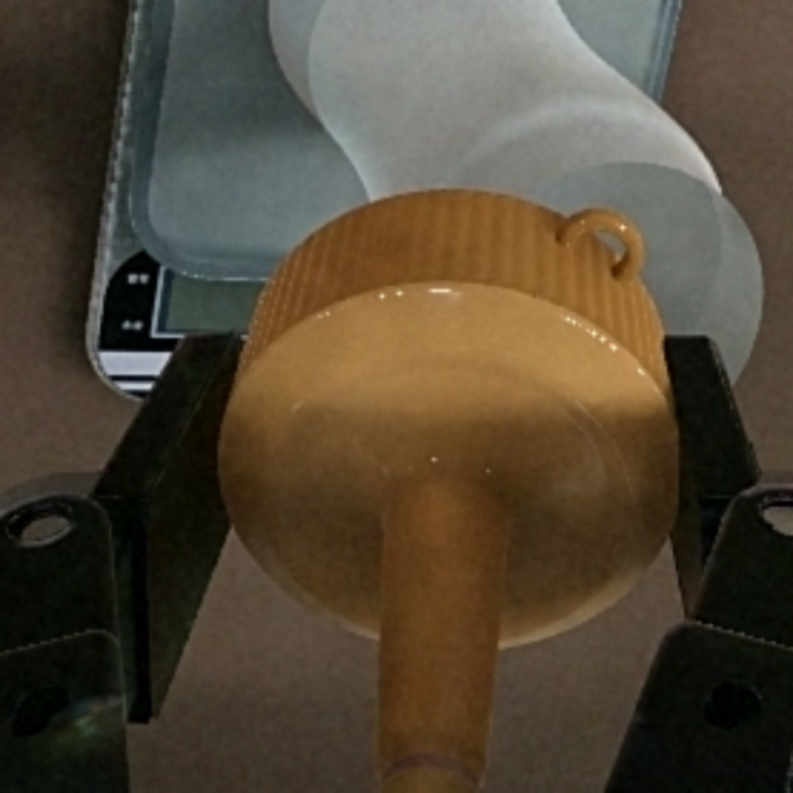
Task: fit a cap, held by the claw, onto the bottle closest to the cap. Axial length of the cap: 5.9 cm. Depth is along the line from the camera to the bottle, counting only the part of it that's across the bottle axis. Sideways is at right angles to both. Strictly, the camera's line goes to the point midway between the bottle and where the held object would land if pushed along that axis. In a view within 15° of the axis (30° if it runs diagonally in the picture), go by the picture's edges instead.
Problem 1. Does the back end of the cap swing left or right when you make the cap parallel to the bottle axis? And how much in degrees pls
17 degrees right
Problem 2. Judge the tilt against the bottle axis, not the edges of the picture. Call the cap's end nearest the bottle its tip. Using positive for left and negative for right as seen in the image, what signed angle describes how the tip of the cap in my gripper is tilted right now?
-17°
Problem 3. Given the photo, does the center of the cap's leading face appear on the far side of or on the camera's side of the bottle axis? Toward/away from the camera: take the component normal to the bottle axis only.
Camera's side
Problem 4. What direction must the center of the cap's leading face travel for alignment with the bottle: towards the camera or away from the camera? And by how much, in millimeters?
10.6 mm away
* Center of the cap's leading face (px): (456, 368)
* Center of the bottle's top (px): (574, 272)
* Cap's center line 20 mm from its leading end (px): (448, 496)
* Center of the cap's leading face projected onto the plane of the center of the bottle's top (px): (424, 283)
